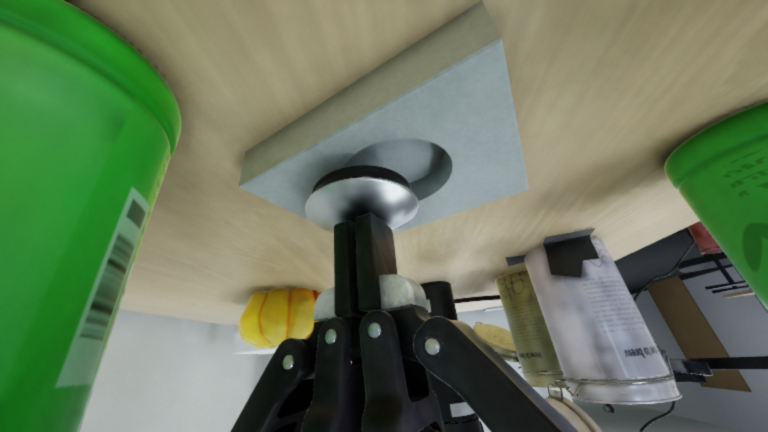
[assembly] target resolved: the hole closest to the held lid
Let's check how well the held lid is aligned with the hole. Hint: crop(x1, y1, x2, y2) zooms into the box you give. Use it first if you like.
crop(200, 70, 490, 360)
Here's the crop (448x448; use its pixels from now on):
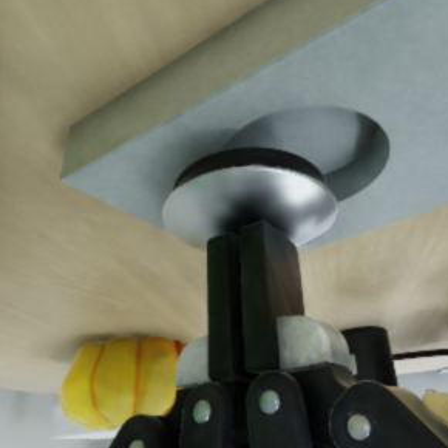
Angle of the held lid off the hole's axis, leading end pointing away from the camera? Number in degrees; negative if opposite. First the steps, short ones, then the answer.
If it were straight, the held lid would be seen about 58° from end-on
It's seen about 57° from end-on
Its back end leans 58 - 57 = 1° closer to the camera, so its leading end points farther from the camera
Answer: +1
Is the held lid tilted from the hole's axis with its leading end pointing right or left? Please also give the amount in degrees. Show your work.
Leading end at [251, 195]
10 mm back along its center line: [252, 224]
If it were straight, that would be at [253, 224]
The difference has a component of 0.6 px left
At about 3.43 px/mm, that's 0.6 / 3.43 = 0.2 mm
Its back end leans asin(0.2 / 10) = 1° that way, so its leading end points right
Answer: Right, 1 degree
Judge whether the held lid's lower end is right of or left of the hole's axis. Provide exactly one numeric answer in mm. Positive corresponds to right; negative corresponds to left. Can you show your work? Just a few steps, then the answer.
Leading end at [251, 195], hole at [303, 167]
Gap along the axis ≈ 9.5 mm
Pushed straight in, it lands at [249, 170]
Its miss has a component of 54.6 px left
Scale that way ≈ 3.16 px/mm
Offset = 54.6 / 3.16 = 17.3 mm
Answer: -17.3
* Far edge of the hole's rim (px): [304, 210]
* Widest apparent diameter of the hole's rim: 174 px
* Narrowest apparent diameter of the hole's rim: 103 px
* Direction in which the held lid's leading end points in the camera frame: [-0.08, -0.87, 0.48]
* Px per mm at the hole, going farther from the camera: 1.9
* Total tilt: 1 degree
